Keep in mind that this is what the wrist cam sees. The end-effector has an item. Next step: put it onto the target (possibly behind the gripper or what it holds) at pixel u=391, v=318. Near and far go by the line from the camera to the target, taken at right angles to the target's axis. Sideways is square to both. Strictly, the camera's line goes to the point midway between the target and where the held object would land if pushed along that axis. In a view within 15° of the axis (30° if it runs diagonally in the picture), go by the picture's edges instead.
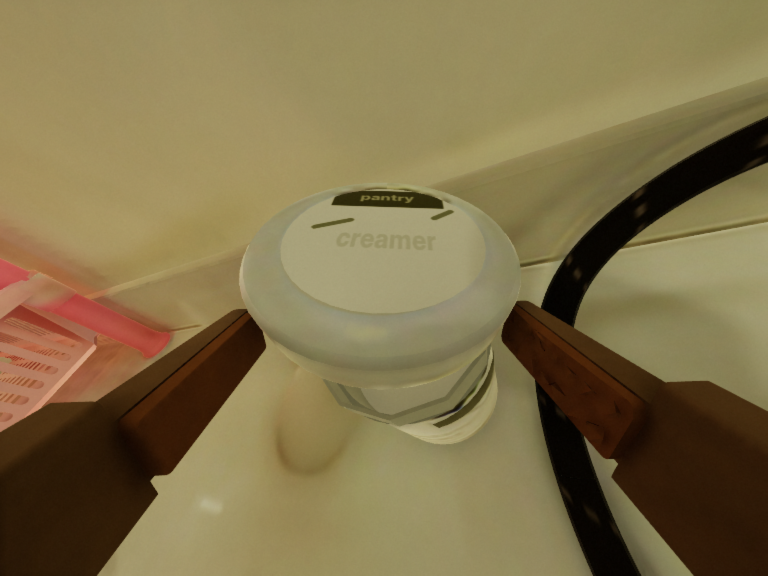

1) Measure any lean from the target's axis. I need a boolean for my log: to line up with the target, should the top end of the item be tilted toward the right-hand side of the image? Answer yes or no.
no
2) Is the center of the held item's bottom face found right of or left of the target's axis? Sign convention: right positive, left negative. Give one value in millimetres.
7
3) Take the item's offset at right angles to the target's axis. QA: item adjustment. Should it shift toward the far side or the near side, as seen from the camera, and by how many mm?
Near side, 3 mm
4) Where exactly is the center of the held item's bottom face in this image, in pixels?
(382, 271)
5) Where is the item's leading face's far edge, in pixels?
(350, 214)
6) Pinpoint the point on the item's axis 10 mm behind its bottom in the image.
(382, 251)
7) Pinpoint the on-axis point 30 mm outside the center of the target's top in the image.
(364, 275)
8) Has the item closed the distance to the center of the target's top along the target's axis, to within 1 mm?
No
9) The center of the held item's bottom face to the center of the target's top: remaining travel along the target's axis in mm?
25 mm
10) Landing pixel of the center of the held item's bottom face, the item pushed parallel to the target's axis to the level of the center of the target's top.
(401, 307)
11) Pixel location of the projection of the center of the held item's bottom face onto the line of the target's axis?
(369, 284)
